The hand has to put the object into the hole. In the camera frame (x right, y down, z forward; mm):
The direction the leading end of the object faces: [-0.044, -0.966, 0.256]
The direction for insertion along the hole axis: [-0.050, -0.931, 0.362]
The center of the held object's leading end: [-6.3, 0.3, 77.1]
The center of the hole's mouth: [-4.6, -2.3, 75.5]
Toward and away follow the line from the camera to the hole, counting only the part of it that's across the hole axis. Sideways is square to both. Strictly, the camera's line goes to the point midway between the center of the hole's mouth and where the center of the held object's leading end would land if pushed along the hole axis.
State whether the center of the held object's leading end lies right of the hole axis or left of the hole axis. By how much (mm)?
1.6 mm left

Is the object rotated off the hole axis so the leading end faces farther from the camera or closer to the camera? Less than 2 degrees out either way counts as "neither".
closer

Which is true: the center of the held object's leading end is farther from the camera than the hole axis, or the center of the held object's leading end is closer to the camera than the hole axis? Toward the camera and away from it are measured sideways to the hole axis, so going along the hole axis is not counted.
farther

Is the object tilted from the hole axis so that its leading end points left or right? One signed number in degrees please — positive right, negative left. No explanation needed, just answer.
-0.1
